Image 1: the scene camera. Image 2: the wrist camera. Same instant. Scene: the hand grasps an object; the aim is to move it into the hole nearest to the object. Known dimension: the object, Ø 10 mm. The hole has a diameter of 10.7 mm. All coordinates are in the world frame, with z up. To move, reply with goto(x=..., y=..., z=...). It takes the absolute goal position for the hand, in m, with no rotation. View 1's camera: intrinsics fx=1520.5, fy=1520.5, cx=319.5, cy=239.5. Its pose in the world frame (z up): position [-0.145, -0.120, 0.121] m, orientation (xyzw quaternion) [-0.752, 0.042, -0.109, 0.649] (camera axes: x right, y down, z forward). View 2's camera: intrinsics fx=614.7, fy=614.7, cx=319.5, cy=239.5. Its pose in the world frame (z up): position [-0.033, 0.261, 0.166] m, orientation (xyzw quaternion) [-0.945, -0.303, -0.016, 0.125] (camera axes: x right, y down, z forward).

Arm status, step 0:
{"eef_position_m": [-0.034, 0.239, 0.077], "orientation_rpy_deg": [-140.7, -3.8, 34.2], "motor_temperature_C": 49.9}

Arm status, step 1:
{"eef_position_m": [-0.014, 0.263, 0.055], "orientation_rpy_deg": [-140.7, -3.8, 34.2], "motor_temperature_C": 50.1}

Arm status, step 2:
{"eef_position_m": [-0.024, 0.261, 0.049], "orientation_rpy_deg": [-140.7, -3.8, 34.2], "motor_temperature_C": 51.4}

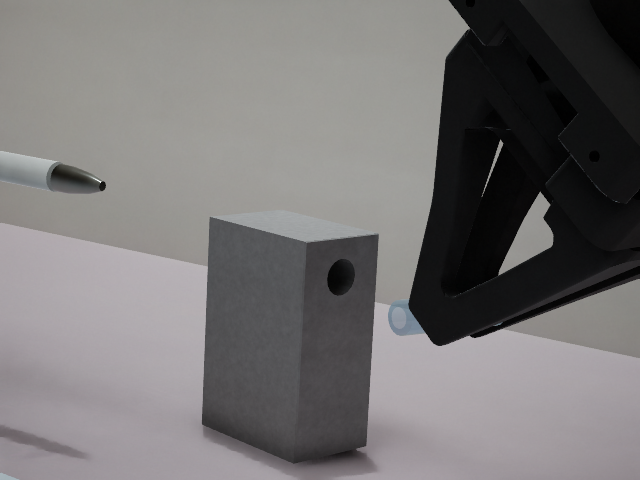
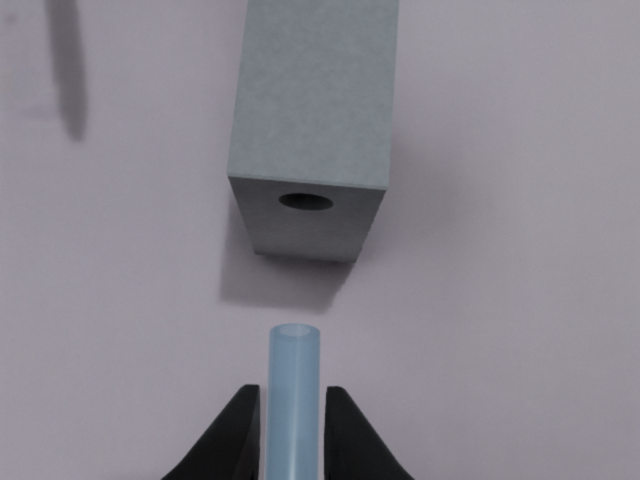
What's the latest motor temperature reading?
51.4 C
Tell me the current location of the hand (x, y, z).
[-0.024, 0.261, 0.049]
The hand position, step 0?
[-0.034, 0.239, 0.077]
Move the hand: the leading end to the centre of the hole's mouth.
goto(x=-0.036, y=0.281, z=0.056)
